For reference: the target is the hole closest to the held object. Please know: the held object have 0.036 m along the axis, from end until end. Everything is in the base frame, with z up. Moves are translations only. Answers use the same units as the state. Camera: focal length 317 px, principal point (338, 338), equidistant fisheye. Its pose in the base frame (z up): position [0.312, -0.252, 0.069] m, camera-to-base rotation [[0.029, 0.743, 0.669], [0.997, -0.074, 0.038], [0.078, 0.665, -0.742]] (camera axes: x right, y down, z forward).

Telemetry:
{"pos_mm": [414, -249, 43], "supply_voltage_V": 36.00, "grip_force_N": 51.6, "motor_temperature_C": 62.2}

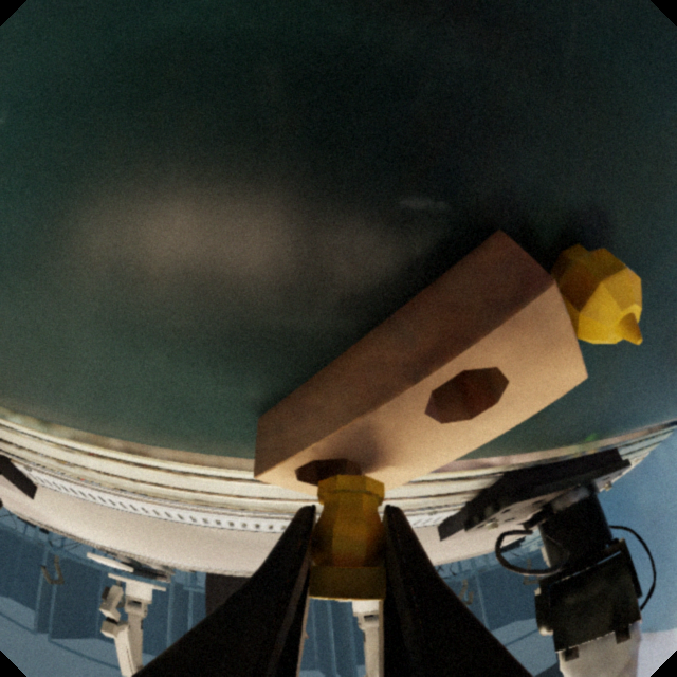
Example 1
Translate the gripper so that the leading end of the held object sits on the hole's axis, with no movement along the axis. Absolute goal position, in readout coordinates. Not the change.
[417, -256, 43]

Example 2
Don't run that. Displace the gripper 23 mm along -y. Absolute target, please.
[414, -272, 43]
